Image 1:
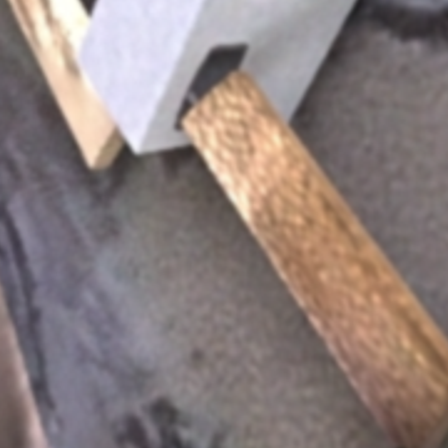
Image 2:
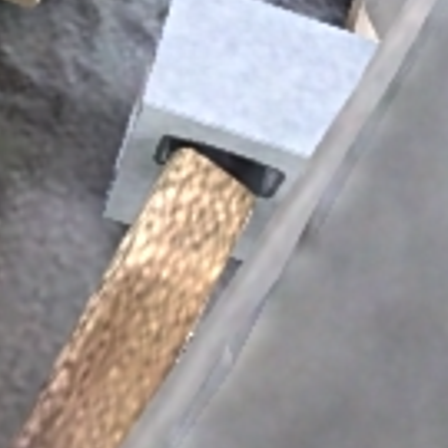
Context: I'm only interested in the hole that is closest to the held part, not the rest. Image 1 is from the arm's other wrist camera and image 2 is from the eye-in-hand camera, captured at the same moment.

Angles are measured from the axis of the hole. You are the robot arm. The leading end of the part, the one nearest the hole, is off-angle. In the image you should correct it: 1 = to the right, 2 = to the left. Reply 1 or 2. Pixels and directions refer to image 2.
2

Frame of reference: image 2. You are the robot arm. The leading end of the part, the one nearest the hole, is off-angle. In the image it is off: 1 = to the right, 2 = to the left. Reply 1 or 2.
1

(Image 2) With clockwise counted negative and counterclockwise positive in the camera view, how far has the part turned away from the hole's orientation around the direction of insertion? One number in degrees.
-19°

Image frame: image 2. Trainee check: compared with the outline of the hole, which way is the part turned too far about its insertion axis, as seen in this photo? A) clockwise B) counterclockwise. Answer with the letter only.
A

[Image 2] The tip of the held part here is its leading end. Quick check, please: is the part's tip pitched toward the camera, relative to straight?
Yes

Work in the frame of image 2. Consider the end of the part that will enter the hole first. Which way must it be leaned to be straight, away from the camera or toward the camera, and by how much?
Away from the camera, 7°

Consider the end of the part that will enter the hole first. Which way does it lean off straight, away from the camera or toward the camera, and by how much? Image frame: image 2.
Toward the camera, 7°
